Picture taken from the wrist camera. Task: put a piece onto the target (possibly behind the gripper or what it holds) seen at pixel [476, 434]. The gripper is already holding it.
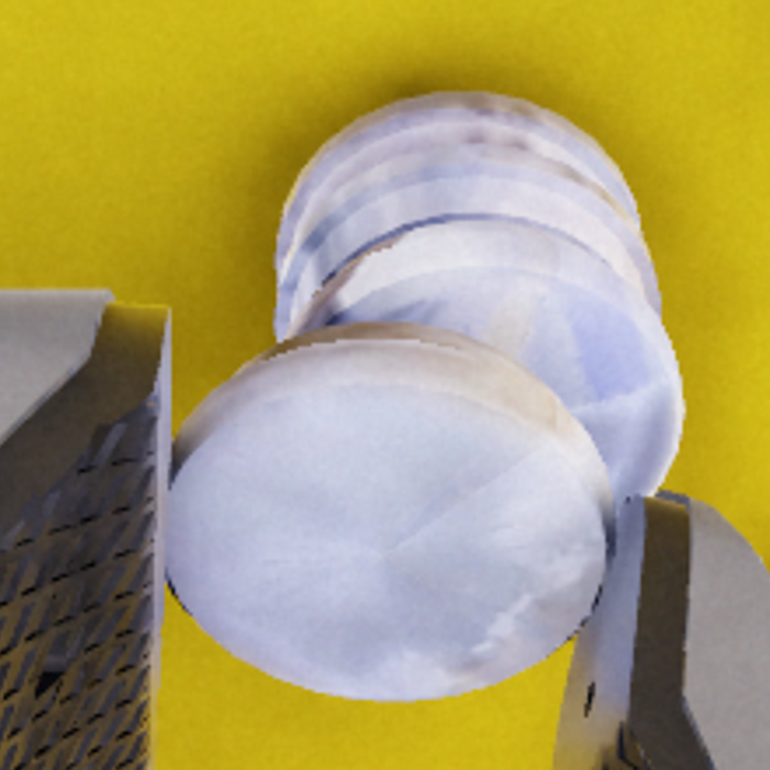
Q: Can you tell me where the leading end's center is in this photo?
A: (389, 476)
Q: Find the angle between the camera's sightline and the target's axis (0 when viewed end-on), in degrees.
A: 39
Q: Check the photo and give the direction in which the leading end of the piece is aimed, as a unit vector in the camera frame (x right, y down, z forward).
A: [0.02, -0.60, 0.80]
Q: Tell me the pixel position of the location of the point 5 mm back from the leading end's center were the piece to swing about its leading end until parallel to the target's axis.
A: (388, 533)
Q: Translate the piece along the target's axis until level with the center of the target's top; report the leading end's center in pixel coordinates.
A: (390, 424)
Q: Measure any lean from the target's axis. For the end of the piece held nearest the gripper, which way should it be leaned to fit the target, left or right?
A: right
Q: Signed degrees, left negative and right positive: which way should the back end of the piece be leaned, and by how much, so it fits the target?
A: +3°
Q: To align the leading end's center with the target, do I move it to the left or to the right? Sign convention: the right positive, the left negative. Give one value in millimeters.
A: 5.2
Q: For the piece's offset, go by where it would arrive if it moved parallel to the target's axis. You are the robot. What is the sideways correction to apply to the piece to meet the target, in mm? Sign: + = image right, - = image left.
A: +5.2 mm
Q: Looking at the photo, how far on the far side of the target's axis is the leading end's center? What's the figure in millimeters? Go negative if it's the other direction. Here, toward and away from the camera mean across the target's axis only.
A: -0.9
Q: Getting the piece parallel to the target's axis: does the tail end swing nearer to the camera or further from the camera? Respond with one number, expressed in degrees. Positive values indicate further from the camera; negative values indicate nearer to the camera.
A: -2
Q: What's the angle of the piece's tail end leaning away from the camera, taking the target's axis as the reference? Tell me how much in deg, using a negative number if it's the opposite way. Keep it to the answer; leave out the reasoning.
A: 2
